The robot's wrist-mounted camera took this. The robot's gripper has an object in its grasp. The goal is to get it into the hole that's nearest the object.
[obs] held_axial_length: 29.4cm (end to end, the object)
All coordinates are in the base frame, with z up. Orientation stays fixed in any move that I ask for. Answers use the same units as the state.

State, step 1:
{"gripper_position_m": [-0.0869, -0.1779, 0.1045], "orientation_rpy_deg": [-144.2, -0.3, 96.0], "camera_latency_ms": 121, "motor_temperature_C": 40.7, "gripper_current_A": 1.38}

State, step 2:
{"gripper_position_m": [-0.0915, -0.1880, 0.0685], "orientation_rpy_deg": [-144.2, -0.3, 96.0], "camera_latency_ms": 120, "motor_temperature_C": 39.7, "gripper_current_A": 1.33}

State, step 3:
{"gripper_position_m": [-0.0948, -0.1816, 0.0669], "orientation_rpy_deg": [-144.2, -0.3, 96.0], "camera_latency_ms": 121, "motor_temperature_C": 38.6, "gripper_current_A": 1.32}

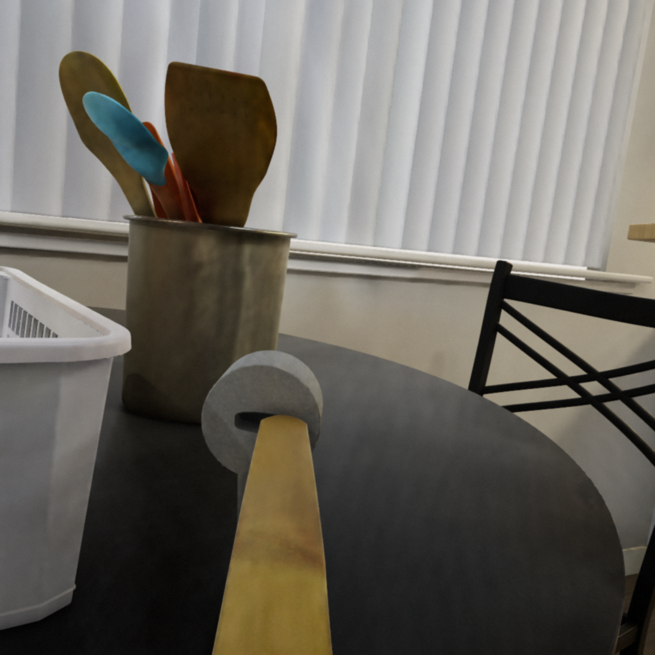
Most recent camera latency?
121 ms

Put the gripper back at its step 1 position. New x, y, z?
[-0.0869, -0.1779, 0.1045]

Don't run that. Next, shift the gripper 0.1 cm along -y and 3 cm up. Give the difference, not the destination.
[0.0000, -0.0010, 0.0300]
